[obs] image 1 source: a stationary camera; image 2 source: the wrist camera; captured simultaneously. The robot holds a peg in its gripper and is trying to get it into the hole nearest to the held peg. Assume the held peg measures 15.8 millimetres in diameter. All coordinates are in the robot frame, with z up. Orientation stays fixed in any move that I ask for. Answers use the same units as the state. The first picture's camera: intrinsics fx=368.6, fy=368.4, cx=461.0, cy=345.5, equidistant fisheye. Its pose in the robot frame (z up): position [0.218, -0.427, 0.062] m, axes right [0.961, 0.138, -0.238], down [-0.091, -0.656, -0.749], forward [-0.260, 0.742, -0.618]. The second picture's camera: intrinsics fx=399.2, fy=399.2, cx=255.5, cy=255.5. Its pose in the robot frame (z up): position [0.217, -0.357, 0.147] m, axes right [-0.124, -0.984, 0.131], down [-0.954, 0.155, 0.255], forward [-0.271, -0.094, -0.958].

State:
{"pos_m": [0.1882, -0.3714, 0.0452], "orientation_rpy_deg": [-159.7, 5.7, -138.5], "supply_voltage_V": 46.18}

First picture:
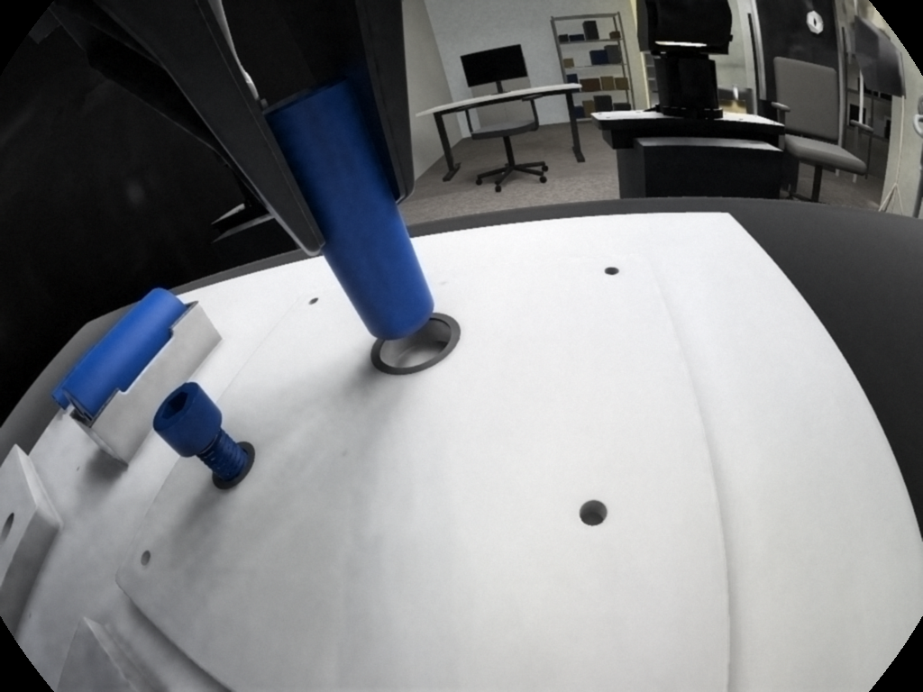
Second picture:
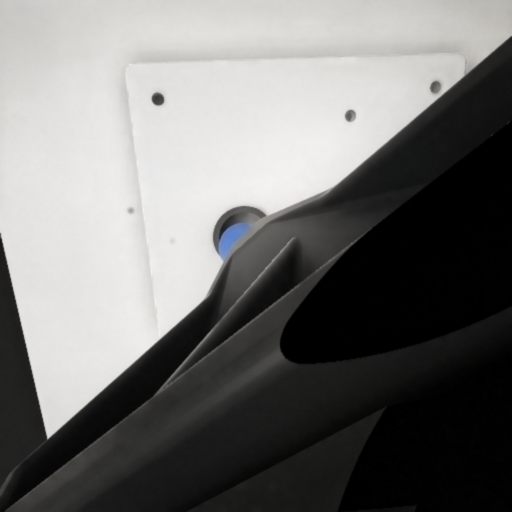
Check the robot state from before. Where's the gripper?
[0.1882, -0.3714, 0.0452]

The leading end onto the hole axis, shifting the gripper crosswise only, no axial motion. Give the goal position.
[0.1898, -0.3730, 0.0452]
